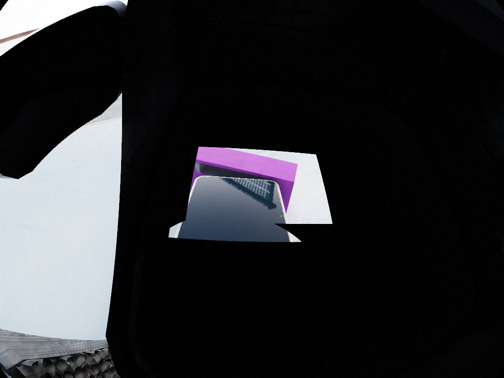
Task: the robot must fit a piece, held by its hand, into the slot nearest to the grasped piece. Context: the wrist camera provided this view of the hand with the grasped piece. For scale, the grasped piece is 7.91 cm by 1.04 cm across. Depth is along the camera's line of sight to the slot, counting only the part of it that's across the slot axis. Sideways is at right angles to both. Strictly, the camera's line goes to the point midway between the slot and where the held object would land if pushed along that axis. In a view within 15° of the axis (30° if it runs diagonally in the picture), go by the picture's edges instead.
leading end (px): (236, 181)
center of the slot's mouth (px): (234, 176)
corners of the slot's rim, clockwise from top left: (199, 163), (273, 180), (272, 190), (199, 172)
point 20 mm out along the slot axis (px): (227, 185)
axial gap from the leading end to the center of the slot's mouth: 9.9 mm
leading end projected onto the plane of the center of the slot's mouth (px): (240, 177)
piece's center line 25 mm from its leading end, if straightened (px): (227, 194)
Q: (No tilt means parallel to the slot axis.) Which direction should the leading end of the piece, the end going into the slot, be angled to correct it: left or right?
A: right
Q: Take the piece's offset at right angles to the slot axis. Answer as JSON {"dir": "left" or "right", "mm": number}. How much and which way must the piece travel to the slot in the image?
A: {"dir": "left", "mm": 5.1}
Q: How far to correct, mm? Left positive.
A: 5.1 mm
